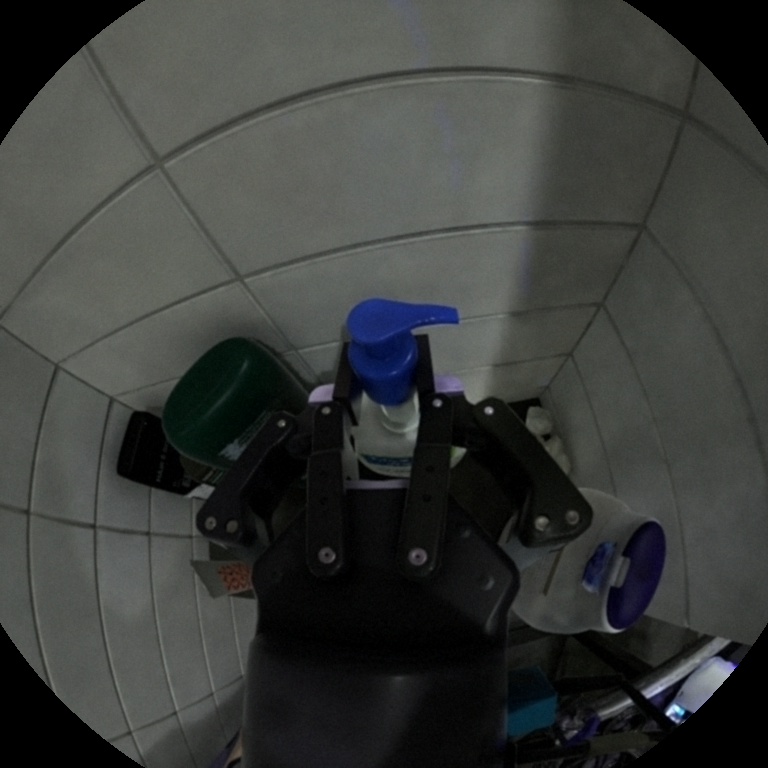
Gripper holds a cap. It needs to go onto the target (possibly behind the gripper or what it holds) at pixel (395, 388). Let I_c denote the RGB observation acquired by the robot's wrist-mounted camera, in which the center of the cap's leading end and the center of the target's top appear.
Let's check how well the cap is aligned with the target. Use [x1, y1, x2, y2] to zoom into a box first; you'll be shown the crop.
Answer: [320, 270, 490, 440]
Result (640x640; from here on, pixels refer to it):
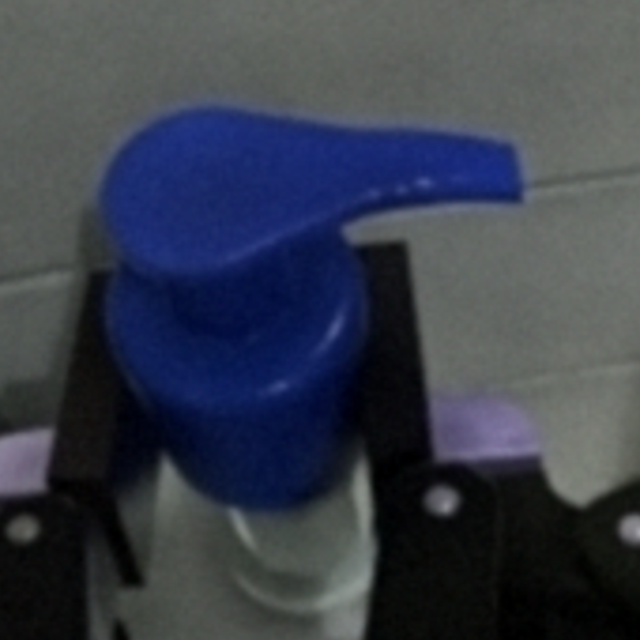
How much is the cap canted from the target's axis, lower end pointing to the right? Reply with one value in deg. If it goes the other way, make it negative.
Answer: -1
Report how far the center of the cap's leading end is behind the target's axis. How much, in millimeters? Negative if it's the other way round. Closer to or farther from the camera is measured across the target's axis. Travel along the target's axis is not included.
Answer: -5
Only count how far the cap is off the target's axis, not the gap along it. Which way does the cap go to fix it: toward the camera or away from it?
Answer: Away from the camera, 5 mm.
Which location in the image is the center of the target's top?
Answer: (284, 447)
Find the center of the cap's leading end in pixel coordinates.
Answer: (266, 406)
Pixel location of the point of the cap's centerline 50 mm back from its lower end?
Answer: (200, 189)
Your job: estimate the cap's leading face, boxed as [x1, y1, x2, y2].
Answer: [158, 307, 378, 513]
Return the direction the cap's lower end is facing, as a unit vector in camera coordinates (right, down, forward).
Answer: [0.15, 0.41, 0.90]
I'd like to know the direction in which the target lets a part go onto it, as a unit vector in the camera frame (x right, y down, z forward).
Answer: [0.16, 0.42, 0.89]
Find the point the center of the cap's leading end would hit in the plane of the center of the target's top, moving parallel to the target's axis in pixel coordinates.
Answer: (290, 477)
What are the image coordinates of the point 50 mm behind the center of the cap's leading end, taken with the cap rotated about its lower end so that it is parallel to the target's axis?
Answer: (192, 185)
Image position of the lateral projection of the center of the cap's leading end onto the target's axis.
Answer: (259, 373)
